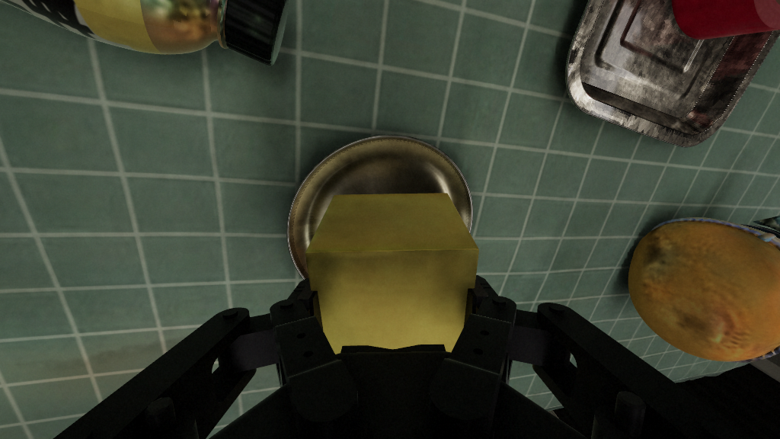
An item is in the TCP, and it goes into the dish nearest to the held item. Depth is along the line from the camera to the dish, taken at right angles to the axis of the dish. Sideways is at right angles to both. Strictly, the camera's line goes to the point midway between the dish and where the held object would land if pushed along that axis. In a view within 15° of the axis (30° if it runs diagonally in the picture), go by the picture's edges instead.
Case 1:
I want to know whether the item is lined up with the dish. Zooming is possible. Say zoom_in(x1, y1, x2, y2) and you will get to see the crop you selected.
zoom_in(270, 50, 590, 370)
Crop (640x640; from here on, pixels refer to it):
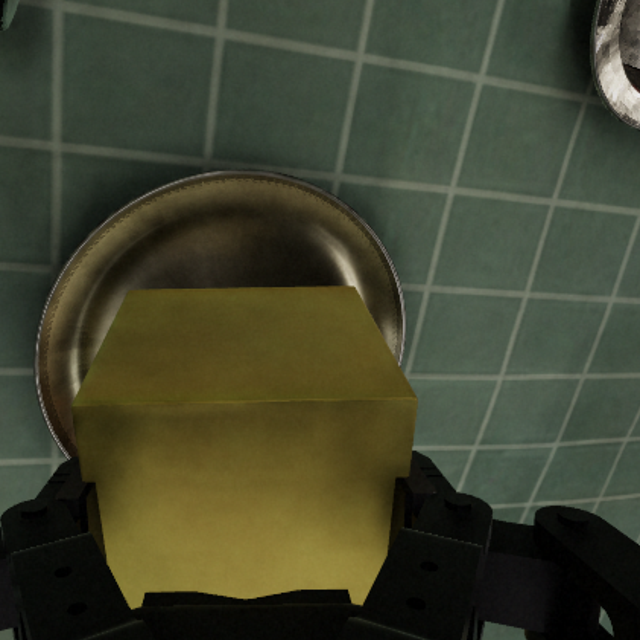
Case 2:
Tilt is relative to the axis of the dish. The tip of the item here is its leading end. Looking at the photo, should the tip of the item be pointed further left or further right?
It should be pointed further left.
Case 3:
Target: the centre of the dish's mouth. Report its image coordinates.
x=232, y=365
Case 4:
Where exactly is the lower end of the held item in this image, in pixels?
x=242, y=387
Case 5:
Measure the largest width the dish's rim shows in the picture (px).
367
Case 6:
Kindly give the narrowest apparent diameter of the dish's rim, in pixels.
322
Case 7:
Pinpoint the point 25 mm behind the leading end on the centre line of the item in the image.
x=243, y=428
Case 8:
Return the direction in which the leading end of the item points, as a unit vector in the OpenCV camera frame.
[-0.01, -0.41, 0.91]
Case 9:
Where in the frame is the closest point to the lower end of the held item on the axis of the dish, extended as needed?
x=245, y=388
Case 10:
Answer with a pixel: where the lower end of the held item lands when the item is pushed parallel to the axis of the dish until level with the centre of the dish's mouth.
x=229, y=363
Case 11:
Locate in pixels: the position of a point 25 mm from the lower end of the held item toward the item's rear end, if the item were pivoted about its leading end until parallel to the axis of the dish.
x=264, y=426
